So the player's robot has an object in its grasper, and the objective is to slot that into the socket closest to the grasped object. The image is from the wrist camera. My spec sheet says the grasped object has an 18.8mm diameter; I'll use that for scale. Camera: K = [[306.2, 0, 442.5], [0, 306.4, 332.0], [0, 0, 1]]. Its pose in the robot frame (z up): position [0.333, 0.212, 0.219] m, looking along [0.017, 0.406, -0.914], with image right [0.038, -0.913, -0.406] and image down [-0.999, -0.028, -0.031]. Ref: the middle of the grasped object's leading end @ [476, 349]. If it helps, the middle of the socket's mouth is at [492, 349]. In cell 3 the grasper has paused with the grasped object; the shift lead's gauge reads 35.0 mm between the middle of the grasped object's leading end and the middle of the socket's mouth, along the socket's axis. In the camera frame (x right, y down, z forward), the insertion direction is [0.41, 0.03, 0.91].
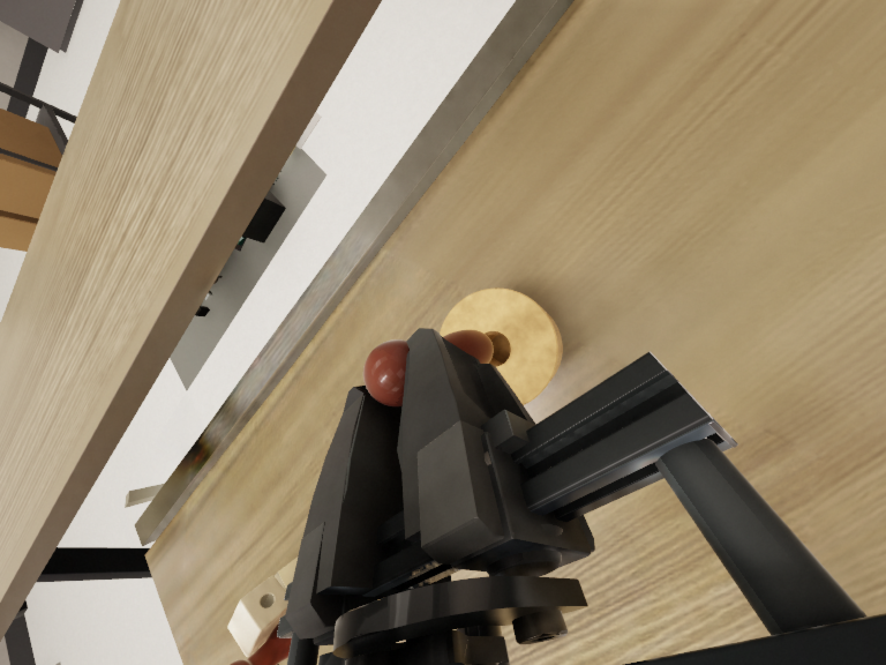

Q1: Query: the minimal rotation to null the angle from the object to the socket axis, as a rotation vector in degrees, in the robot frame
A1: [2, 5, 0]
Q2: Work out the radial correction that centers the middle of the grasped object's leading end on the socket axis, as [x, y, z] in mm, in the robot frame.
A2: [-0.6, 1.6, 0.0]
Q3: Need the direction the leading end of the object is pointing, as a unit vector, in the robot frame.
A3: [0.09, -0.04, -1.00]
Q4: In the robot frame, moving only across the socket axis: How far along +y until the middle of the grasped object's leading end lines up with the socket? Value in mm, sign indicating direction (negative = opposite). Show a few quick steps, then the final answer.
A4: Move right ≈ -1.6 mm, along [0.04, -1.00, 0.00]
Move toward the bottom of the picture ≈ 0.6 mm, along [-1.00, -0.04, 0.00]
y: -1.6 × -1.0 + 0.6 × -0.04 = 1.6 mm
=> 1.6
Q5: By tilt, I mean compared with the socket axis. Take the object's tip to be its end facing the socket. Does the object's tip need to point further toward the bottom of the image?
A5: Yes
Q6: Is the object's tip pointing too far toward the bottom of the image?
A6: No
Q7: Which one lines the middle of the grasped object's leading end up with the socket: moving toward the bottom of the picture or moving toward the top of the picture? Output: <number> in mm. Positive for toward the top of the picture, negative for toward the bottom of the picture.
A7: -0.6
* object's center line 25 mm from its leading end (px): [454, 355]
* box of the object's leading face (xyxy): [459, 330, 494, 367]
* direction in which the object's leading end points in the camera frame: [0.44, -0.05, 0.89]
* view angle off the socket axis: 15°
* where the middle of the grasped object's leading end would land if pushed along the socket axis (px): [495, 348]
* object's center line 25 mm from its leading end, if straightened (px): [456, 350]
